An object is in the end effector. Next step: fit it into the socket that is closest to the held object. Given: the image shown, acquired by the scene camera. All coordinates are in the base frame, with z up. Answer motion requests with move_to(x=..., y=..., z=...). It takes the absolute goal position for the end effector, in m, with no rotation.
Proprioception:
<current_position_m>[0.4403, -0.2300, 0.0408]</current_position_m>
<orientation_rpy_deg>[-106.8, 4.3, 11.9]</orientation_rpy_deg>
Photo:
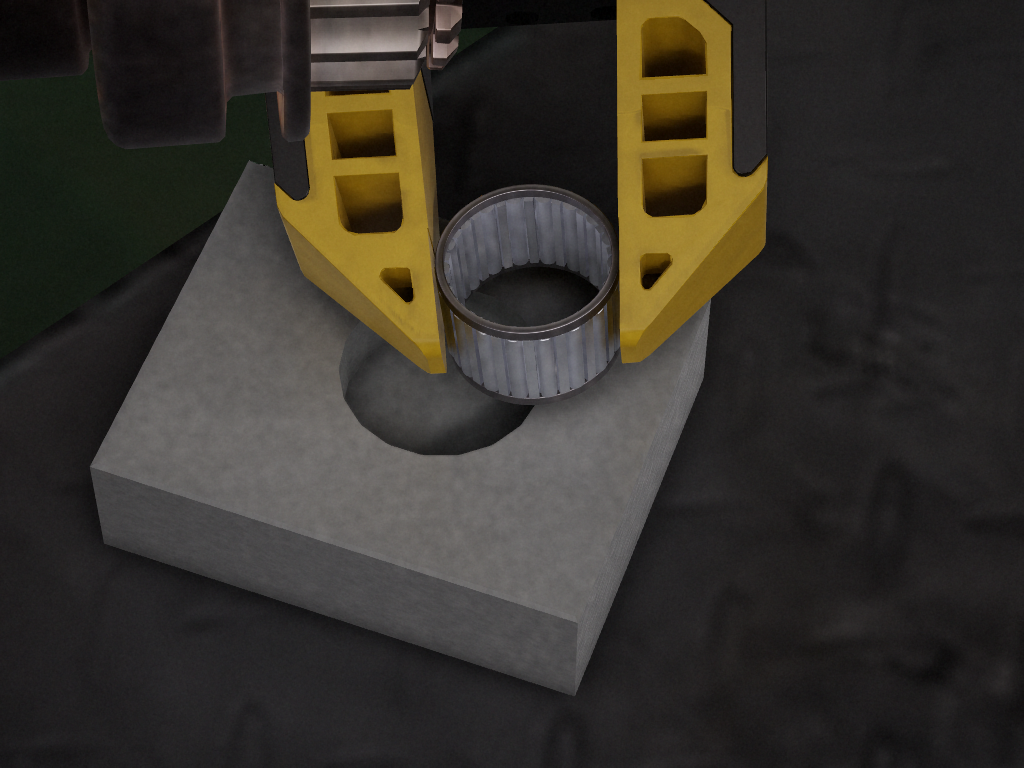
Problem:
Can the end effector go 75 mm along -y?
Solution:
move_to(x=0.4403, y=-0.3050, z=0.0408)
